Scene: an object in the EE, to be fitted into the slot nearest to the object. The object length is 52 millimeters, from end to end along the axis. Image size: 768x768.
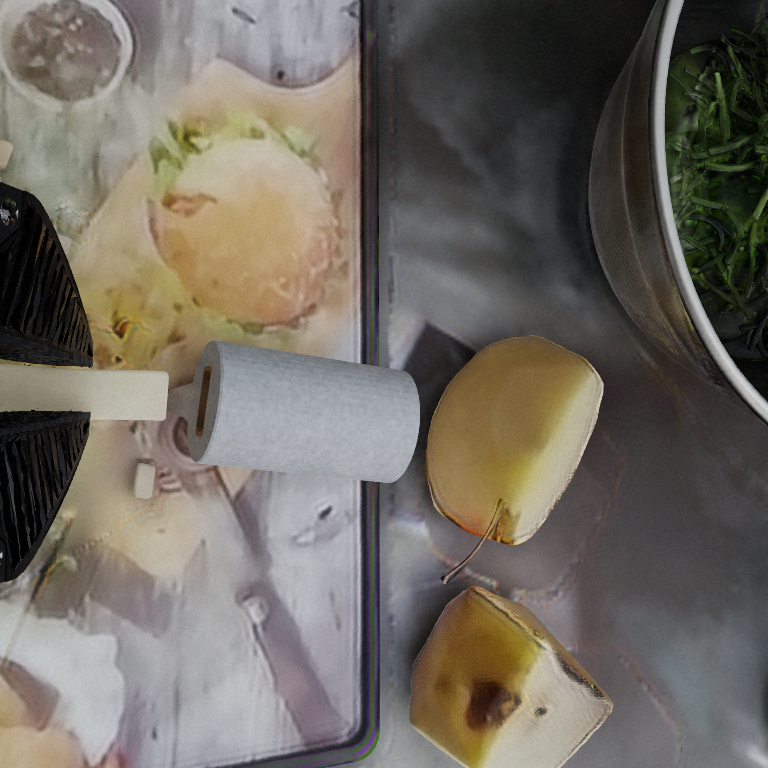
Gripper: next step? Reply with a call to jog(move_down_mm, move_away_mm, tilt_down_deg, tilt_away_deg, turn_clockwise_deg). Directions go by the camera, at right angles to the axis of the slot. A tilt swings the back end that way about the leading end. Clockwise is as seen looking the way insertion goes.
jog(0.1, 1.9, -6, -2, 0)
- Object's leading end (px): (167, 396)
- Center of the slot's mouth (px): (203, 401)
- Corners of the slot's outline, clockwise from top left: (203, 371), (210, 370), (202, 432), (195, 430)
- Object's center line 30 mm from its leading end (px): (29, 391)
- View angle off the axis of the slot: 76.7°
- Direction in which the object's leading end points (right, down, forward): [0.92, 0.04, 0.38]
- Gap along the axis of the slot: 9.0 mm
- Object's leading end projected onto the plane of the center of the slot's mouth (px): (205, 401)
